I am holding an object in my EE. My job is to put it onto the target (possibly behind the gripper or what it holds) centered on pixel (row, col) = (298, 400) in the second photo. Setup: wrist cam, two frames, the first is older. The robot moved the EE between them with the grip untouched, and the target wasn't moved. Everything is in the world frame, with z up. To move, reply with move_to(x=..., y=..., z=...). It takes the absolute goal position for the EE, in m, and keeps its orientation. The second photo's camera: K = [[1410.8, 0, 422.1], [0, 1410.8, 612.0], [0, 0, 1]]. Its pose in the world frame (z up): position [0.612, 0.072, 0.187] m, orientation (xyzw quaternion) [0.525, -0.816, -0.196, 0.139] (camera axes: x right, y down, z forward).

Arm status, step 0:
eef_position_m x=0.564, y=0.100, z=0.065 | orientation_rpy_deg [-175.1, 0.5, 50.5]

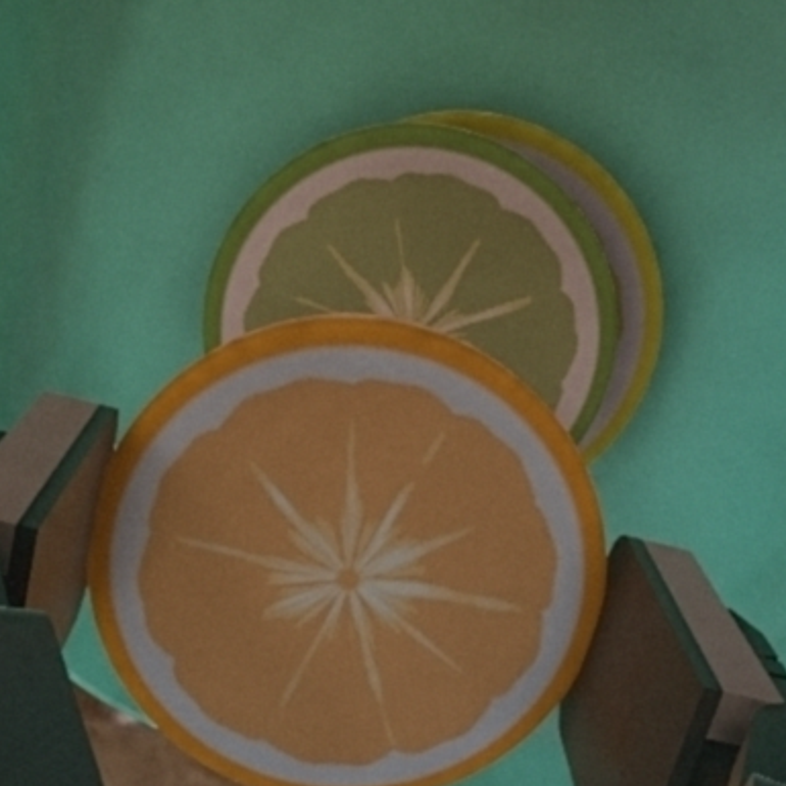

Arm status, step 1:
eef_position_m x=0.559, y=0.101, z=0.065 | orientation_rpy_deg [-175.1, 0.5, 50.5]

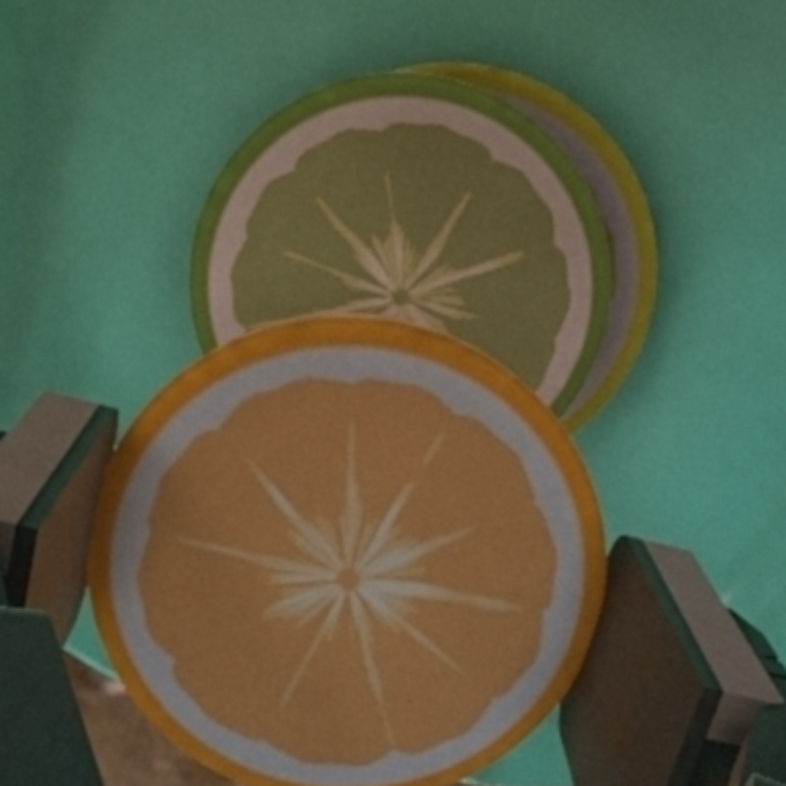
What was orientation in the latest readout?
[-175.1, 0.5, 50.5]

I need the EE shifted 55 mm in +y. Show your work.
Now at x=0.559, y=0.101, z=0.065
Move by x=0.000, y=0.055, z=0.000
x: 0.559 + 0.000 = 0.559
y: 0.101 + 0.055 = 0.156
z: 0.065 + 0.000 = 0.065
So: move_to(x=0.559, y=0.156, z=0.065)

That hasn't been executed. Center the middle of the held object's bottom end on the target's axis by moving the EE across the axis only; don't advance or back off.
move_to(x=0.572, y=0.089, z=0.065)

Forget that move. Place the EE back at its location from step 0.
move_to(x=0.564, y=0.100, z=0.065)
